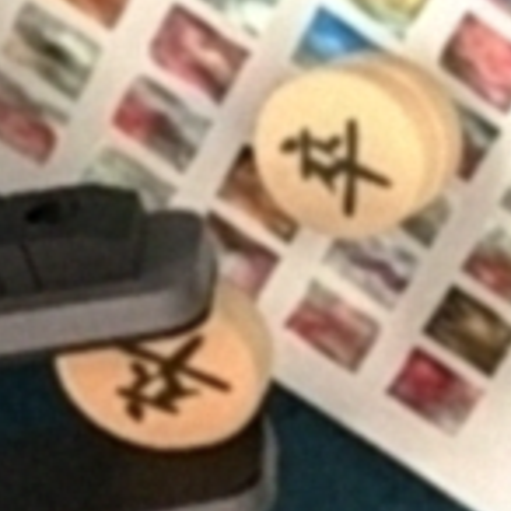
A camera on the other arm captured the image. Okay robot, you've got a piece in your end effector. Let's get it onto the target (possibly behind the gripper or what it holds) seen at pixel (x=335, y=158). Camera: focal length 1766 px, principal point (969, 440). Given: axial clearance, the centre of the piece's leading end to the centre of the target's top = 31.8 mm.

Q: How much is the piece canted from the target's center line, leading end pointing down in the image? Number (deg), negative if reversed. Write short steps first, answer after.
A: Leading end at (177, 335)
10 mm back along its center line: (156, 376)
If it were straight, that would be at (142, 358)
The difference has a component of 19.0 px down in the image
At about 7.41 px/mm, that's 19.0 / 7.41 = 2.6 mm
Its rear end leans asin(2.6 / 10) = 15° that way, so its leading end points up in the image
Answer: -15
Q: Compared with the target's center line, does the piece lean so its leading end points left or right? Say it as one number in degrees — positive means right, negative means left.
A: -7
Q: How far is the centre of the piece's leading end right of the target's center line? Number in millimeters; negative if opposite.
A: -11.7
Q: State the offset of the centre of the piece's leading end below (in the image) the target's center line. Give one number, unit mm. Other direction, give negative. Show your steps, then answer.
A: Leading end at (177, 335), target at (335, 158)
Gap along the axis ≈ 31.8 mm
Pushed straight on, it lands at (274, 269)
Its miss has a component of 113.8 px down in the image
Scale that way ≈ 6.61 px/mm
Offset = 113.8 / 6.61 = 17.2 mm
Answer: +17.2
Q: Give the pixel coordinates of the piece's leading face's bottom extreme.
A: (199, 411)
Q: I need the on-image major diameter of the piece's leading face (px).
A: 205
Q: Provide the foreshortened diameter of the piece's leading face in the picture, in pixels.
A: 151
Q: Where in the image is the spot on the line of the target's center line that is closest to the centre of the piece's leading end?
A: (244, 210)
